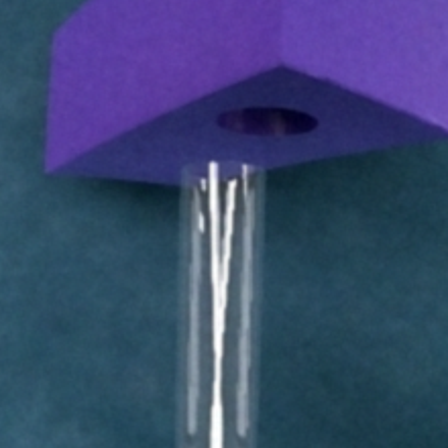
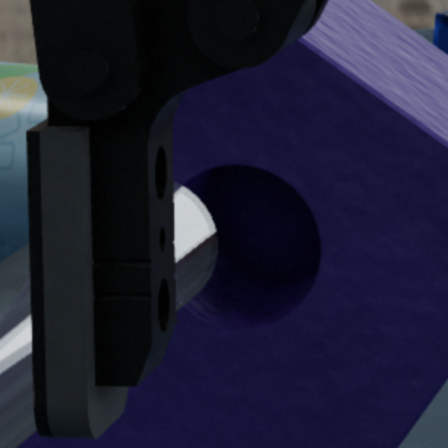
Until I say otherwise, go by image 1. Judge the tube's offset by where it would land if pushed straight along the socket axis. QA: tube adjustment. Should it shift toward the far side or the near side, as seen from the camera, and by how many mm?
Far side, 3.5 mm

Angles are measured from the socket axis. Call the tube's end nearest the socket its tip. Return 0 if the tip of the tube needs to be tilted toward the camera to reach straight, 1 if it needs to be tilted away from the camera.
0

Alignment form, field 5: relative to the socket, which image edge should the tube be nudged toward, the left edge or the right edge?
Right edge
